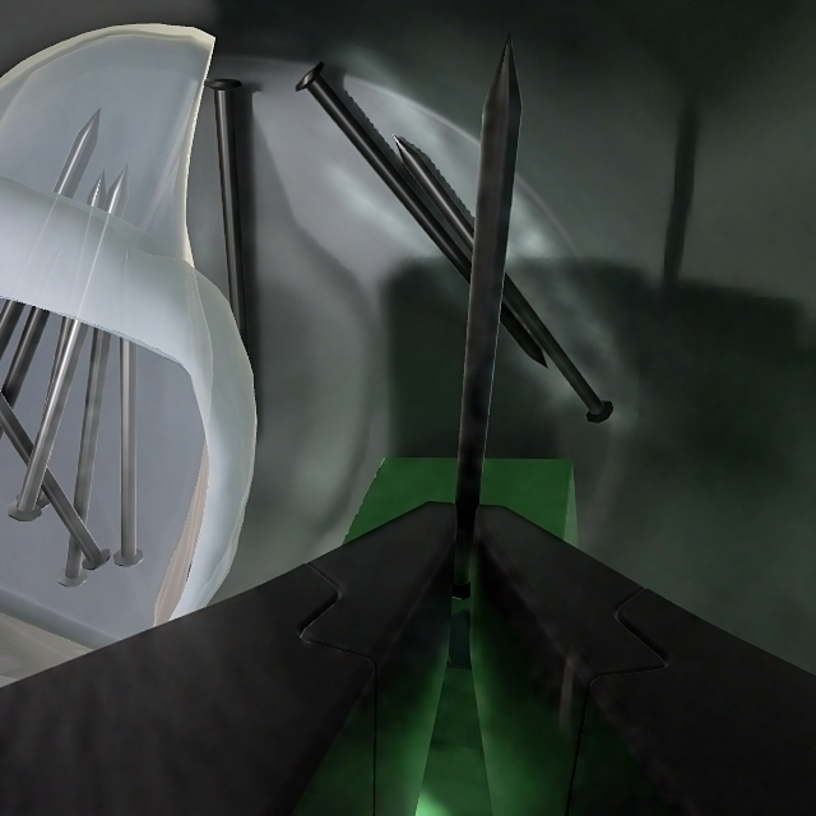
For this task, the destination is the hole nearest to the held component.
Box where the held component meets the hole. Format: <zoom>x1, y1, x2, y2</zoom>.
<zoom>290, 400, 660, 770</zoom>
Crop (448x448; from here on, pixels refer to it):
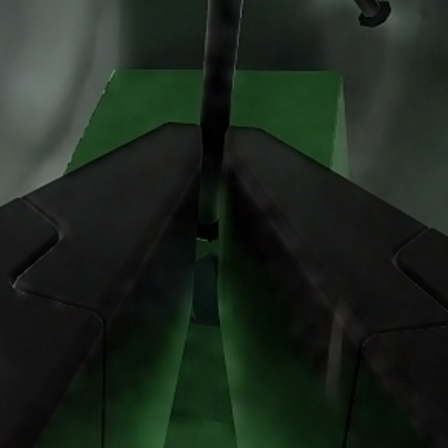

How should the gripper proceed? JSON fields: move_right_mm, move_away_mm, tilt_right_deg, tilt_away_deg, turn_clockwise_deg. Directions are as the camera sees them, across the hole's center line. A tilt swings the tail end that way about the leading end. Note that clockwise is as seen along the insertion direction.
{"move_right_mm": 0.2, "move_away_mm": -0.1, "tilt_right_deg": -9, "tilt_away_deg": 13, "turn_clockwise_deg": 0}

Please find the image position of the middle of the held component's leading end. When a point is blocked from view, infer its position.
[205, 221]

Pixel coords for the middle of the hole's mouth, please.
[220, 288]

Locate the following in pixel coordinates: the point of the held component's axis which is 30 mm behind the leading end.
[221, 52]

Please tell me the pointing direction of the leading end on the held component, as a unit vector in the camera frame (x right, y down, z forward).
[0.00, 0.73, 0.68]

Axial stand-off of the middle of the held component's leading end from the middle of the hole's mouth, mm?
12.2 mm

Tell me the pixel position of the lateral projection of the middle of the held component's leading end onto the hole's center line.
[207, 221]

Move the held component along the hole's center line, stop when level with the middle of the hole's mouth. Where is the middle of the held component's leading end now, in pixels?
[218, 288]

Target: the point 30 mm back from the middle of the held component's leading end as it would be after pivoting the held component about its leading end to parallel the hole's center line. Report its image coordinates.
[166, 16]
